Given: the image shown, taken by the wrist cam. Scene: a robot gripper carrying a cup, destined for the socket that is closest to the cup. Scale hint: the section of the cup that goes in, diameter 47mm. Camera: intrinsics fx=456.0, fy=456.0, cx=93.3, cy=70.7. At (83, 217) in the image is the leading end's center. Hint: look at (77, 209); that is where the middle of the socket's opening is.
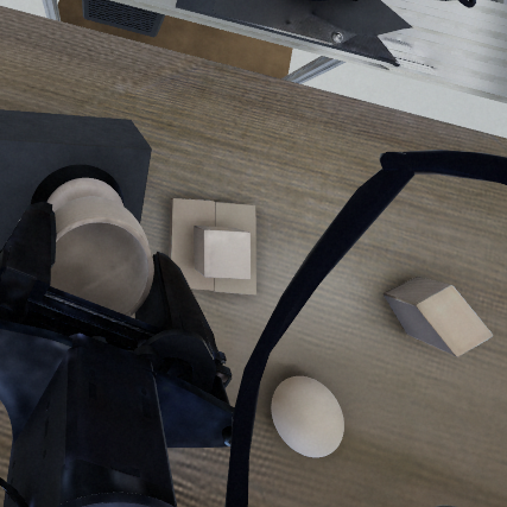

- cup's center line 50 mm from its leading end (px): (94, 265)
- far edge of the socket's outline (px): (86, 250)
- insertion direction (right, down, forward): [-0.14, -0.20, 0.97]
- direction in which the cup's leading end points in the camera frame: [-0.11, -0.08, 0.99]
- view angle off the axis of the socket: 29 deg
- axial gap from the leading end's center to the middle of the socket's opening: 13.6 mm
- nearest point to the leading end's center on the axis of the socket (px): (80, 221)
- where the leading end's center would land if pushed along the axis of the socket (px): (81, 204)

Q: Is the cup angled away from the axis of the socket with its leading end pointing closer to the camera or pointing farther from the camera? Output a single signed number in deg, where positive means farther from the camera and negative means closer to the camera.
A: +7

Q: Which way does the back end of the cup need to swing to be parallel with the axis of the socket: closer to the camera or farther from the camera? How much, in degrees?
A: farther, 7 deg
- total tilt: 7 deg
